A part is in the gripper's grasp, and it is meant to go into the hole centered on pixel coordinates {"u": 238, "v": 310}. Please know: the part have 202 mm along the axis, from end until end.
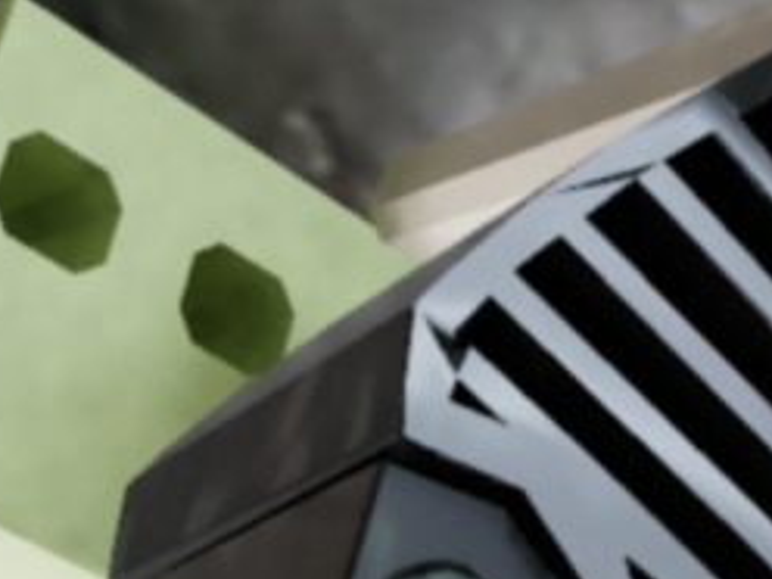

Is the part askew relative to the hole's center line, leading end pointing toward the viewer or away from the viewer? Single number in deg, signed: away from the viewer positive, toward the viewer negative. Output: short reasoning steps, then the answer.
If it were straight, the part would be seen about 48° from end-on
It's seen about 22° from end-on
Its back end leans 48 - 22 = 26° toward the viewer, so its leading end points away from the viewer
Answer: 26

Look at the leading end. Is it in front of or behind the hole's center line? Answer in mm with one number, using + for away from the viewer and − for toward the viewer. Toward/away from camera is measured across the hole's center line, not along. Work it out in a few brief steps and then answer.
Leading end at [434, 210], hole at [238, 310]
Gap along the axis ≈ 18.5 mm
Pushed straight in, it lands at [279, 263]
Its miss has a component of 54.4 px away from the viewer
Scale that way ≈ 8.81 px/mm
Offset = 54.4 / 8.81 = 6.2 mm
Answer: 6.2

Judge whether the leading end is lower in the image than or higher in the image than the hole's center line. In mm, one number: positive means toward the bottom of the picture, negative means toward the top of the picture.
-2.7
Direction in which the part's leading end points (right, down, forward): [-0.50, 0.20, 0.85]
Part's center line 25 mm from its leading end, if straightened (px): [667, 130]
